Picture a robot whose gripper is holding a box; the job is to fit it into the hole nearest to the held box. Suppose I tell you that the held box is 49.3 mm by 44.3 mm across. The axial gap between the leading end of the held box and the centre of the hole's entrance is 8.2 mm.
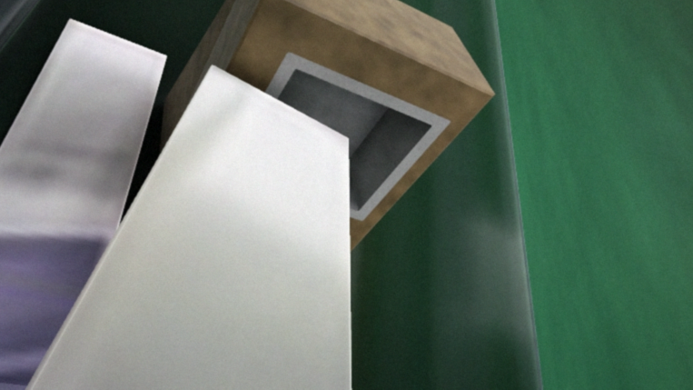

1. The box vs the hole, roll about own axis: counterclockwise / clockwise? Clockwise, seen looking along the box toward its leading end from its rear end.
Clockwise

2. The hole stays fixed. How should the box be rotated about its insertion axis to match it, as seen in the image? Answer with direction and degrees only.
counterclockwise 2 degrees

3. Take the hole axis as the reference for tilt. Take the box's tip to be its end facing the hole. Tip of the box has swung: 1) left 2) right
2

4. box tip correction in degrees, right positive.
-7

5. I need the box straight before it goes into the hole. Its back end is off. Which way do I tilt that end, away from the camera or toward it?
Away from the camera.

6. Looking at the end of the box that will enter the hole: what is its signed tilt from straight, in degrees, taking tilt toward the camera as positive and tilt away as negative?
-8°

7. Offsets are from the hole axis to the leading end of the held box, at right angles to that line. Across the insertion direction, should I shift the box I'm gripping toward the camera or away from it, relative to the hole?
I should shift it away from the camera.

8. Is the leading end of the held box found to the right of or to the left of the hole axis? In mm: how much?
Left, 28 mm

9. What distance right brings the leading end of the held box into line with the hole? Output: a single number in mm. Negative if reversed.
28

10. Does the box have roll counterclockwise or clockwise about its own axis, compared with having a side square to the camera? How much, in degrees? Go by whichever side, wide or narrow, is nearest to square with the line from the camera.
Clockwise, 13°
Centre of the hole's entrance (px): (330, 148)
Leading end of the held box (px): (251, 151)
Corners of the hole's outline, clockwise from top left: (295, 68), (432, 125), (358, 211), (234, 170)
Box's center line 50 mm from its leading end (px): (217, 265)
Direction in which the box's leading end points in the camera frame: [0.10, -0.52, 0.85]
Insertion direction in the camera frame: [-0.04, -0.63, 0.78]
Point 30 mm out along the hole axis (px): (341, 212)
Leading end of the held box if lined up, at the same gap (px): (333, 164)
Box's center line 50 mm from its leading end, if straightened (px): (246, 282)
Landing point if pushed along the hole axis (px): (251, 136)
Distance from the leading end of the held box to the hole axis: 29 mm
